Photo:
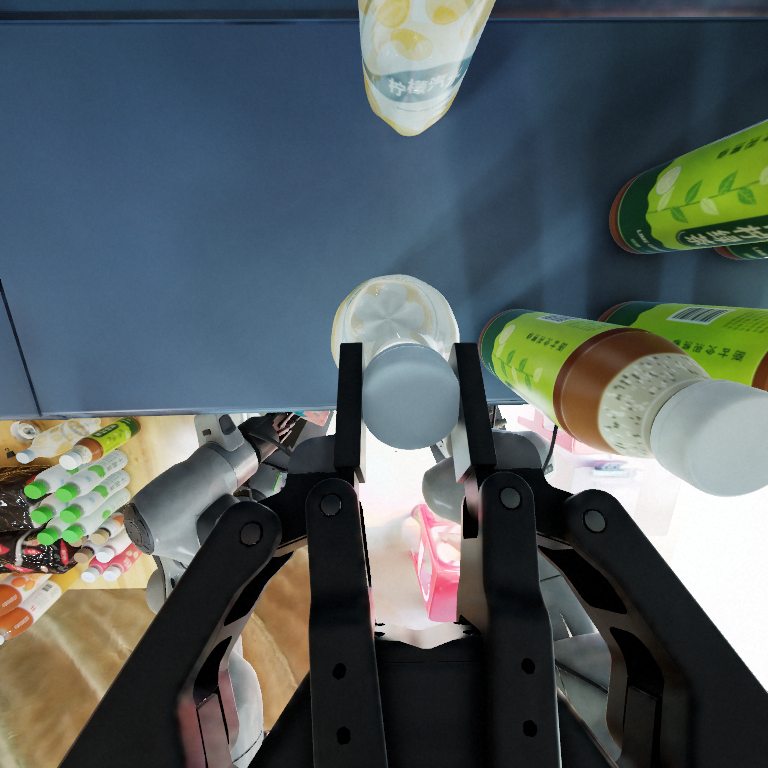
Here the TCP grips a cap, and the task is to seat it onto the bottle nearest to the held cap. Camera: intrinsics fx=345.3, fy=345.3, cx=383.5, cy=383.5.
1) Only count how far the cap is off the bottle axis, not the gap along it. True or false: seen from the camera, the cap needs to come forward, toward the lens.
True
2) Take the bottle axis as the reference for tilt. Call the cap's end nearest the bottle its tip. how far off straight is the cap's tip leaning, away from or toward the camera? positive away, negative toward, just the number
-5°
